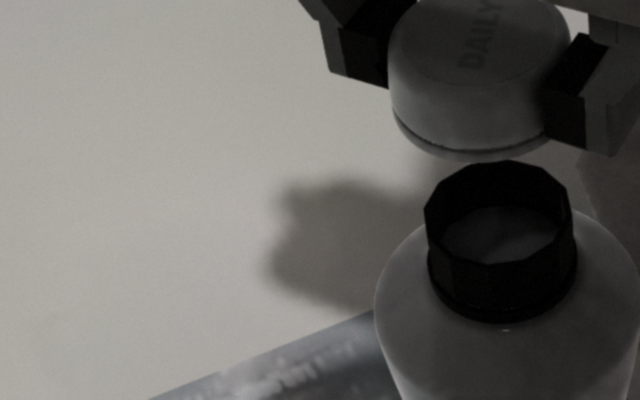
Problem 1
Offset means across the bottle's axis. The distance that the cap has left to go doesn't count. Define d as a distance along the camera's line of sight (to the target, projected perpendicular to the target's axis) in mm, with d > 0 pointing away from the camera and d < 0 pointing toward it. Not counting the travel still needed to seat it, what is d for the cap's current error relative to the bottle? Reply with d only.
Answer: 4.4
